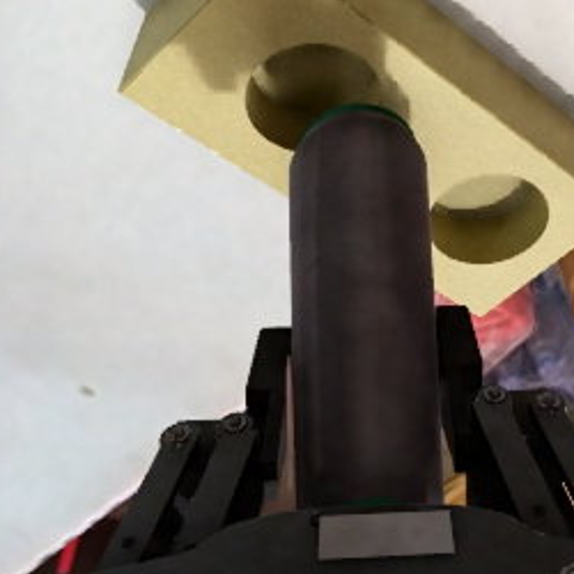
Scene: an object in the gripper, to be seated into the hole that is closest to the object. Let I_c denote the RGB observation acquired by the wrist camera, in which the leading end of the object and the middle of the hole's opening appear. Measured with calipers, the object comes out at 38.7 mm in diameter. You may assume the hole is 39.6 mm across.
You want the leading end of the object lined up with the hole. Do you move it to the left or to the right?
left

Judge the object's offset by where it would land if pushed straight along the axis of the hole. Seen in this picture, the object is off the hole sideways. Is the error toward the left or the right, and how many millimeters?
Toward the right, 12 mm

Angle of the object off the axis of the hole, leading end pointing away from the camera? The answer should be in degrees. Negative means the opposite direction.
1

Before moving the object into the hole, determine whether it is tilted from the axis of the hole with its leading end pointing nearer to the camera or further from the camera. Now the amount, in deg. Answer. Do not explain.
further, 1°

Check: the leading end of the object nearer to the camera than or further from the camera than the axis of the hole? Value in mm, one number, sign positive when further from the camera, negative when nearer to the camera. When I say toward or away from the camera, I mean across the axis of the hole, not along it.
14

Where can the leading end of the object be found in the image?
(357,151)

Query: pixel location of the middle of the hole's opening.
(314,100)

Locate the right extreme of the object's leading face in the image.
(417,150)

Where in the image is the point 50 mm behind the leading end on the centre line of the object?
(363,295)

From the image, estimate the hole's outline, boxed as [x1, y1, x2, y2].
[244, 43, 383, 153]

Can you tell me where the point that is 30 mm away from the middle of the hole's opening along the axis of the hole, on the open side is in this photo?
(312,175)

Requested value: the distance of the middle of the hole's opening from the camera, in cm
24.5 cm

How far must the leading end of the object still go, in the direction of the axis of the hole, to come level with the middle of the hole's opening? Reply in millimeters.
7 mm

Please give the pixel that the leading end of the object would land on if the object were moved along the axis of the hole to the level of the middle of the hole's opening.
(357,136)
